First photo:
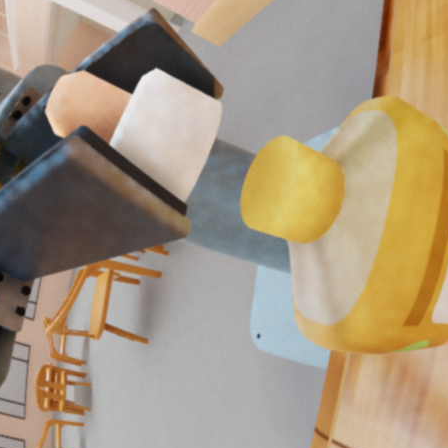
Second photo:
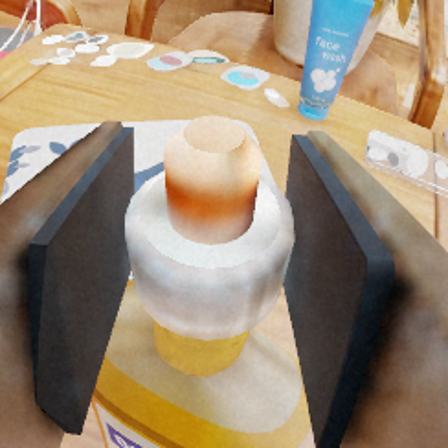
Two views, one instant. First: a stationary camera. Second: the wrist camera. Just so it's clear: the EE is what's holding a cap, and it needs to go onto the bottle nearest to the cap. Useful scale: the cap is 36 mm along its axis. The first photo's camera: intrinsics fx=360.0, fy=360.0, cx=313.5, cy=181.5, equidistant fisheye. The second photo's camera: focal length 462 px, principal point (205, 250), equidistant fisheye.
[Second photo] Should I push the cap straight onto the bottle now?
Not yet. Tilt the cap's back end 4 deg right and 3 deg away from the camera, pivoting on its leading end. Move the cap 5.3 mm away from the camera. Then slide it straight on.
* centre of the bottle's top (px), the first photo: (266, 181)
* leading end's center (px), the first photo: (189, 159)
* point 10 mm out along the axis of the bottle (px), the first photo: (233, 167)
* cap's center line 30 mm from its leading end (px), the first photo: (77, 105)
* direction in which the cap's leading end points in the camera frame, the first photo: [0.76, 0.38, 0.52]
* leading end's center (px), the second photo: (208, 273)
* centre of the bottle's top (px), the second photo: (205, 304)
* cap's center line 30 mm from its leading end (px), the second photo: (212, 163)
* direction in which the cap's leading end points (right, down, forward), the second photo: [-0.02, 0.62, 0.79]
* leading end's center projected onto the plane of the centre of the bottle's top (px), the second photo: (199, 321)
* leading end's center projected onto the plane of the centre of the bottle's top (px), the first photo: (255, 185)
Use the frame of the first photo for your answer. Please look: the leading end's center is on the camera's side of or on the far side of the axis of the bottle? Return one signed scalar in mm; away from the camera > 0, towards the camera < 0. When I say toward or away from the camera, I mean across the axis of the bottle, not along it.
4.9
